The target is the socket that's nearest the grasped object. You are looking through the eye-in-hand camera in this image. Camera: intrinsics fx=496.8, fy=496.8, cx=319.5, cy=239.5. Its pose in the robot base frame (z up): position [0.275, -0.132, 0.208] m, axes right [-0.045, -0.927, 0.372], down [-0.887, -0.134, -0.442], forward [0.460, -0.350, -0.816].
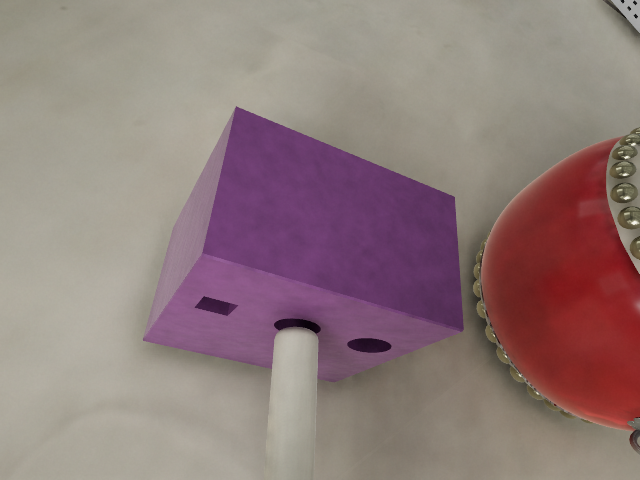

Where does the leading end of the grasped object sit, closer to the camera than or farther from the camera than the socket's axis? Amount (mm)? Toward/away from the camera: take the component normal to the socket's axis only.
closer, 7.6 mm

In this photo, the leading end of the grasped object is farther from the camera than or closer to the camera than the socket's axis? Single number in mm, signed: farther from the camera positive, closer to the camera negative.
-7.6

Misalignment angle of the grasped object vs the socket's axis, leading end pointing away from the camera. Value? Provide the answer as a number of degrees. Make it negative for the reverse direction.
1

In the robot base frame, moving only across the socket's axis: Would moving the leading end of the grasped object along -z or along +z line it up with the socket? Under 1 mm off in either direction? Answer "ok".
-z

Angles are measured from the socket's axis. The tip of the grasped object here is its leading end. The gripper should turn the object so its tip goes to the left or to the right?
So the tip goes to the right.

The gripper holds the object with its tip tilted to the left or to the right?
The tip is tilted to the left.

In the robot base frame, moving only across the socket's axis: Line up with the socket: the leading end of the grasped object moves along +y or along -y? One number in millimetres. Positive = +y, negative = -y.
-2.2

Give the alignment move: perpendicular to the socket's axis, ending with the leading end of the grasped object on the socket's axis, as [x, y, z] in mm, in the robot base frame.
[-0.3, -2.2, -7.2]

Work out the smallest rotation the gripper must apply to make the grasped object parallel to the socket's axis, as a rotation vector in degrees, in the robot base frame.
[0, -2, -3]

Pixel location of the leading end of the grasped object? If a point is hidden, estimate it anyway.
(296, 332)

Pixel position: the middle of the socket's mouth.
(297, 327)

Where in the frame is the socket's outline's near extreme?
(298, 318)

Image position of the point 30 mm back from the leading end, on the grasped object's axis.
(291, 432)

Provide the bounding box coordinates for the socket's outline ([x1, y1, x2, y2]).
[274, 318, 320, 335]

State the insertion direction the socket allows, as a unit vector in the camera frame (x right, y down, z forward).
[0.08, -0.86, 0.50]

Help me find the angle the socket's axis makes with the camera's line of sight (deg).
70°

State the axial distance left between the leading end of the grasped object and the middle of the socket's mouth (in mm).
4.3 mm

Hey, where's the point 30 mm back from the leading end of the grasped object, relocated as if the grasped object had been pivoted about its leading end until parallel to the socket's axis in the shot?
(285, 432)

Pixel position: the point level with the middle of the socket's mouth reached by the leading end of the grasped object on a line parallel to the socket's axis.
(298, 319)
